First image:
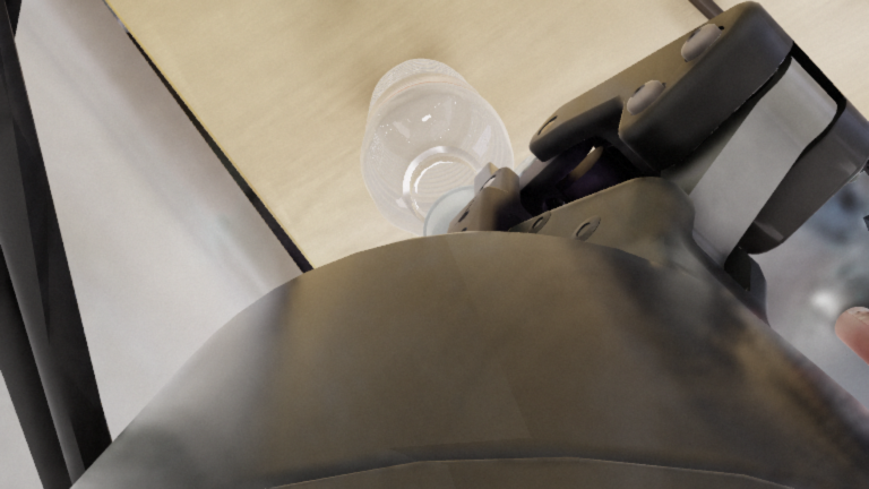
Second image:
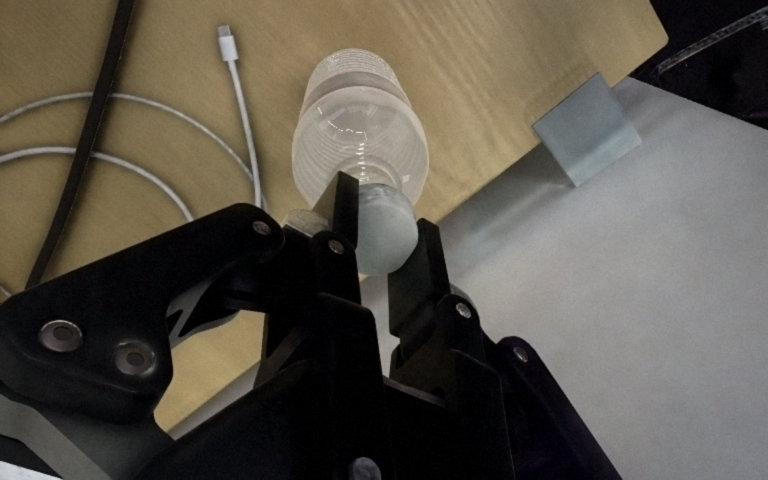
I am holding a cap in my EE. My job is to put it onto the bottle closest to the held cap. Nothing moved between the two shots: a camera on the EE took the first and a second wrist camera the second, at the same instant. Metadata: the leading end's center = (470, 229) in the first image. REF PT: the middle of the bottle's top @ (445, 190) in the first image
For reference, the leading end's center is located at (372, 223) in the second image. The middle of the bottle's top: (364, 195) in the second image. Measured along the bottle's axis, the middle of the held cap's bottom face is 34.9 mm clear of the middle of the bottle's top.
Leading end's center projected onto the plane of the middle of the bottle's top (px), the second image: (367, 184)
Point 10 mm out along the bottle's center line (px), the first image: (448, 199)
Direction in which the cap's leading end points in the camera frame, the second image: [-0.13, -0.45, 0.89]
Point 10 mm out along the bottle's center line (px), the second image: (365, 205)

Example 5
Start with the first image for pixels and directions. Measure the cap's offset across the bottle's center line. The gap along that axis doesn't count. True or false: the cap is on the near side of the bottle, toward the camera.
False

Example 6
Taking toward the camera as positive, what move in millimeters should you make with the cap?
3.3 mm
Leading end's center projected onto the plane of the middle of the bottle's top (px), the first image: (458, 195)

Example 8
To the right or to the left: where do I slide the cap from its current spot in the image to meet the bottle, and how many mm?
To the left, 3.5 mm

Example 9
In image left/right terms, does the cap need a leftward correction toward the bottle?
Yes
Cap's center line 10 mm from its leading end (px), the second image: (376, 237)

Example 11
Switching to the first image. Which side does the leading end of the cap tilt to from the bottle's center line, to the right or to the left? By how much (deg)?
0°
